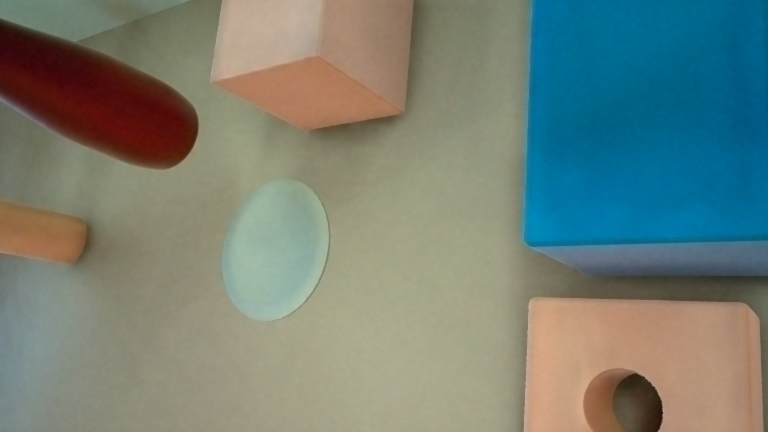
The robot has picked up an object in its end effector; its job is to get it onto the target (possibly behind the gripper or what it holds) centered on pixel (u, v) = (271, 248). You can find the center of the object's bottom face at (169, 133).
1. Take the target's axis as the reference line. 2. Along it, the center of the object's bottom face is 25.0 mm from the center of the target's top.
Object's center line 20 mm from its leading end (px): (96, 100)
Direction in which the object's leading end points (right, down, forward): [0.41, 0.21, 0.89]
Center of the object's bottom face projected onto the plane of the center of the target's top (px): (251, 166)
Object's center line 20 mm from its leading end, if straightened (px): (85, 100)
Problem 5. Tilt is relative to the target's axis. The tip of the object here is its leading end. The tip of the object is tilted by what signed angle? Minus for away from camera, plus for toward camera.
-9.7°
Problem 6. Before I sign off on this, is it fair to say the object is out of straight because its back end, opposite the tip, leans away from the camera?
No
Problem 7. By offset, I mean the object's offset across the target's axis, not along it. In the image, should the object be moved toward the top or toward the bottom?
Bottom
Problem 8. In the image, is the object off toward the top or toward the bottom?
Top
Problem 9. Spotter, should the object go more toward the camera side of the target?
Yes
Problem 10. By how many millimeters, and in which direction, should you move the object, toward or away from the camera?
16.1 mm toward the camera
